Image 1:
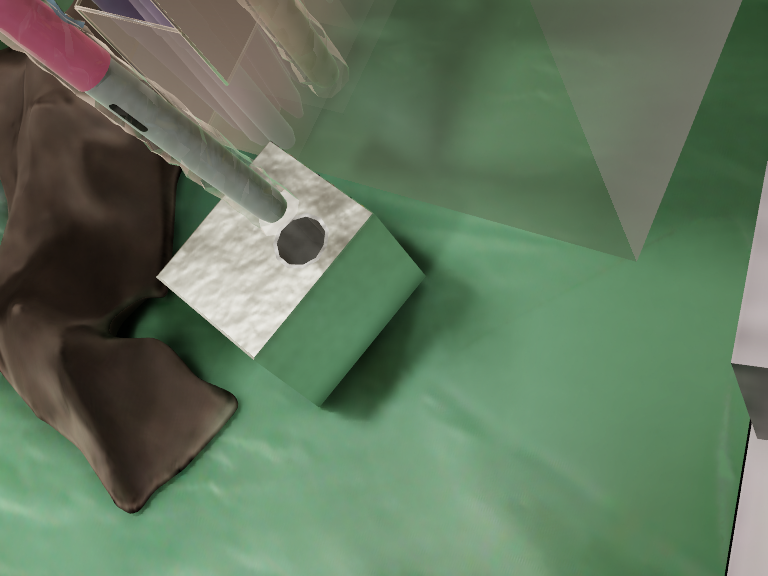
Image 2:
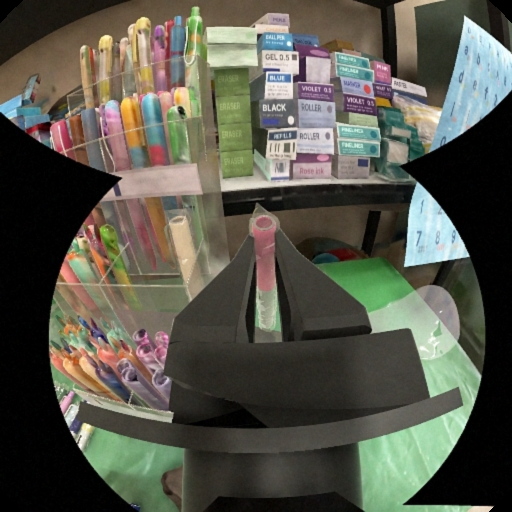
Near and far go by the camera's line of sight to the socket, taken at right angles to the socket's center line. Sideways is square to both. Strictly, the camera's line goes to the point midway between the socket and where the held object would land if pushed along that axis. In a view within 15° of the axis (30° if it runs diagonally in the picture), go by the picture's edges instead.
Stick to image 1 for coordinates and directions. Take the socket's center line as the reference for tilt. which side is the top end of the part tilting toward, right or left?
left
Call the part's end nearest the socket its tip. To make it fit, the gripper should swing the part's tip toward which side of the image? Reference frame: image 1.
Left
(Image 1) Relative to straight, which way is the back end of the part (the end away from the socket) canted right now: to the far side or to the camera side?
Far side
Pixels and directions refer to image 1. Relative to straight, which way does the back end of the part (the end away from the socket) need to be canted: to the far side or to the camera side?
Camera side
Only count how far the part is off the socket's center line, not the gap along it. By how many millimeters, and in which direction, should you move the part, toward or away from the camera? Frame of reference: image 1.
3 mm away from the camera
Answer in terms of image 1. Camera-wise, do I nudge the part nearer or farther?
farther
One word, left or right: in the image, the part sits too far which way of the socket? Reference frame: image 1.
right
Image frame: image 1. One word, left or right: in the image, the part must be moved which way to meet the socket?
left
